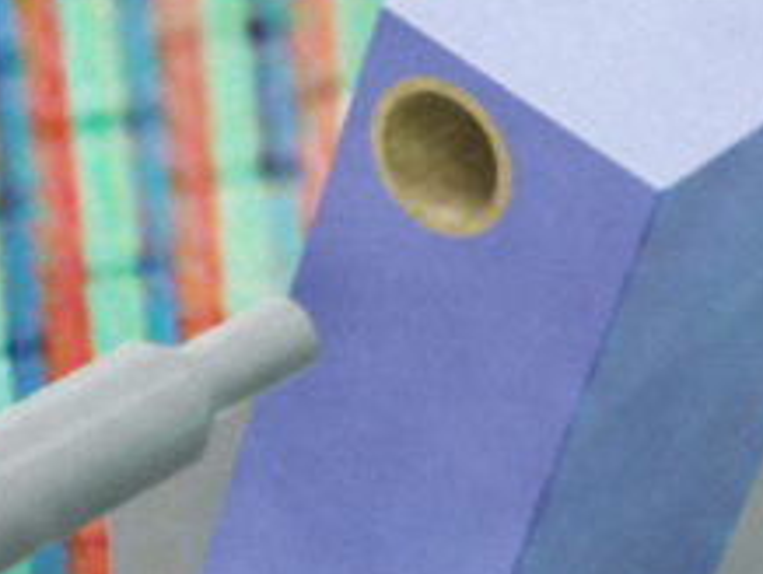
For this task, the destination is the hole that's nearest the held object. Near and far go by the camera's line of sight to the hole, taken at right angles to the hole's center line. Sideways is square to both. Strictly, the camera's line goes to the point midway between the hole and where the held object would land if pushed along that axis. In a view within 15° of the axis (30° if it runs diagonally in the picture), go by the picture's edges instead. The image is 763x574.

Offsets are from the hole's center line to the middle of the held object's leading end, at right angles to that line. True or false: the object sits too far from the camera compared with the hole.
False
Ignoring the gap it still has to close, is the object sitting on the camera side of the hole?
Yes
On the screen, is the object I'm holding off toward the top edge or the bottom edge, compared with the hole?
bottom
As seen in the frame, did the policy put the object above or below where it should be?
Below
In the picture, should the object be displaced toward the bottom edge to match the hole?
No
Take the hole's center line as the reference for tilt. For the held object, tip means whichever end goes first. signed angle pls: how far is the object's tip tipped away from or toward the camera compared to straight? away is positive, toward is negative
-9.1°
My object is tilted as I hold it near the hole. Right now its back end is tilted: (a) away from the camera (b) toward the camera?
a
